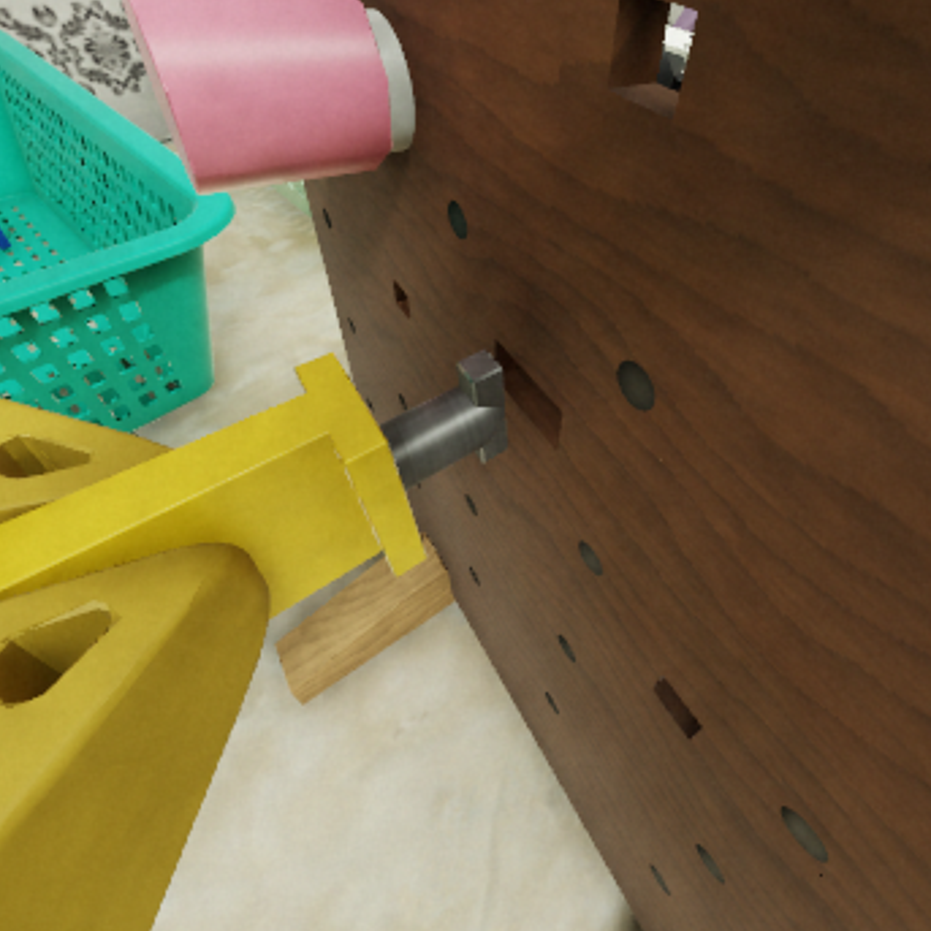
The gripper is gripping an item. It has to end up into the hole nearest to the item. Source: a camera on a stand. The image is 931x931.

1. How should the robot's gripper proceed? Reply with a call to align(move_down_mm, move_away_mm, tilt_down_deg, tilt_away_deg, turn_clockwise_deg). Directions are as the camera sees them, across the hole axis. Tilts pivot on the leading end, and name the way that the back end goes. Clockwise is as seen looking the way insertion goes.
align(0.7, 12.5, -2, -3, 0)
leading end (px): [498, 401]
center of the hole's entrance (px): [526, 393]
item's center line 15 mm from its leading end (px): [382, 462]
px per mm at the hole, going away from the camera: 2.6
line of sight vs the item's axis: 72.7 degrees
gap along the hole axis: 0.93 cm
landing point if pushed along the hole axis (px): [557, 373]
